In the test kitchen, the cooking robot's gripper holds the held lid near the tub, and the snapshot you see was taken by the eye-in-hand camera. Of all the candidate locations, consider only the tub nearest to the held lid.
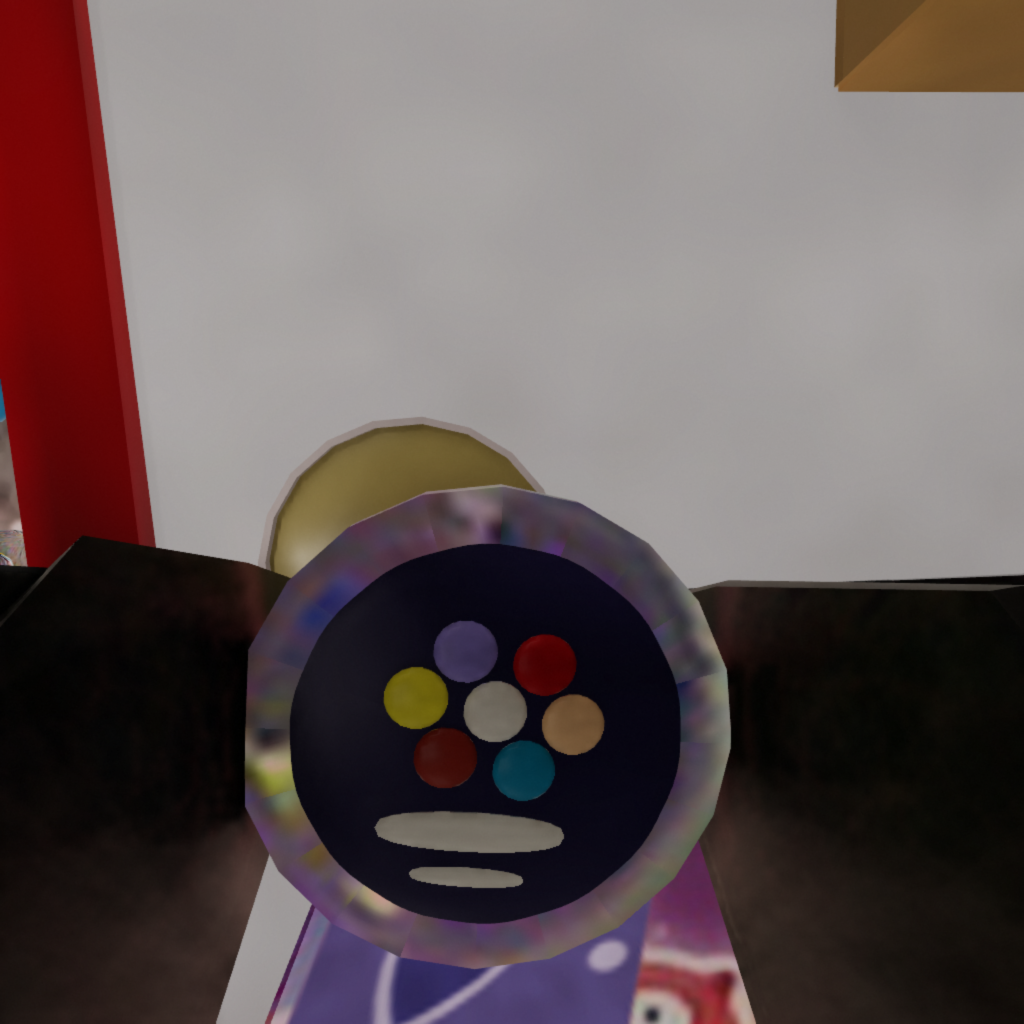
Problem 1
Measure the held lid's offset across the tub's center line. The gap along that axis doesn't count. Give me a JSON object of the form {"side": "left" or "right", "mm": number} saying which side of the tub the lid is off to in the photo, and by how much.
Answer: {"side": "right", "mm": 11.0}
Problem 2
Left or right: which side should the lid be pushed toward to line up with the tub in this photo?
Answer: left
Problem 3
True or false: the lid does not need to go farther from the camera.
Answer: True
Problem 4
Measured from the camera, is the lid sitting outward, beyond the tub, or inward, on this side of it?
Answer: Outward
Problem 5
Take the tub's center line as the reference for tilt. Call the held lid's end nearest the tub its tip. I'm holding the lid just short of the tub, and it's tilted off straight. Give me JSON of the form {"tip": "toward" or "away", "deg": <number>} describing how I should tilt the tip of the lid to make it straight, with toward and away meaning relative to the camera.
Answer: {"tip": "toward", "deg": 2}
